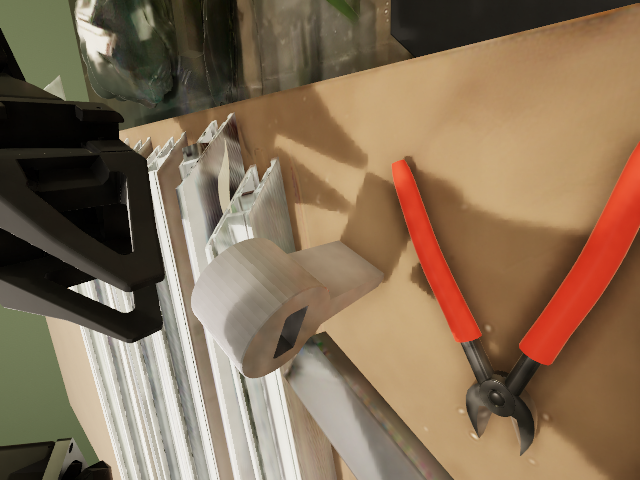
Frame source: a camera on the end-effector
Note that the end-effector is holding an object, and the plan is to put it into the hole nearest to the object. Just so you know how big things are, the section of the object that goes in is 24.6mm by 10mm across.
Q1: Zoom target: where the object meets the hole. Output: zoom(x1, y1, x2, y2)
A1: zoom(240, 240, 480, 480)
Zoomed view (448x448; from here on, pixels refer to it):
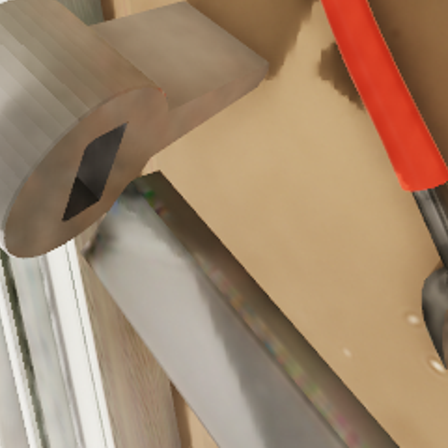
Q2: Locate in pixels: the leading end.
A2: x=117, y=212
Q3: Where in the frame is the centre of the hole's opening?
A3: x=93, y=174
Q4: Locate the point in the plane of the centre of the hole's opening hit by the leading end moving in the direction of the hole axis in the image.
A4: x=88, y=181
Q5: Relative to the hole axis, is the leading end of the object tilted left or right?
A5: Right
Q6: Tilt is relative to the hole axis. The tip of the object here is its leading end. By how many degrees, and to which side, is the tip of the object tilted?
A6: 5° to the right
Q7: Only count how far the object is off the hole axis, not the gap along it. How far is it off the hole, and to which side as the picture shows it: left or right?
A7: 2.0 mm to the left
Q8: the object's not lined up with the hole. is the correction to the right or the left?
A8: to the right
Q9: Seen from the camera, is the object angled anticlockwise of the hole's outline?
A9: No
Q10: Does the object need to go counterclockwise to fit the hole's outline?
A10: Yes
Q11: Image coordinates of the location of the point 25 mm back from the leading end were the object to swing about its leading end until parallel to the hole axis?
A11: x=200, y=298
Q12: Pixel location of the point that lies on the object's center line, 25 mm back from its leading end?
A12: x=192, y=308
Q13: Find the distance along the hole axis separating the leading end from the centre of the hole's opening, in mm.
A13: 10.0
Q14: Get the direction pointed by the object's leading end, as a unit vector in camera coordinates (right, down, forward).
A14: [-0.63, -0.59, 0.50]
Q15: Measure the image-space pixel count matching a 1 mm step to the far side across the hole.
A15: 1.7
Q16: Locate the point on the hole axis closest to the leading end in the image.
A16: x=123, y=204
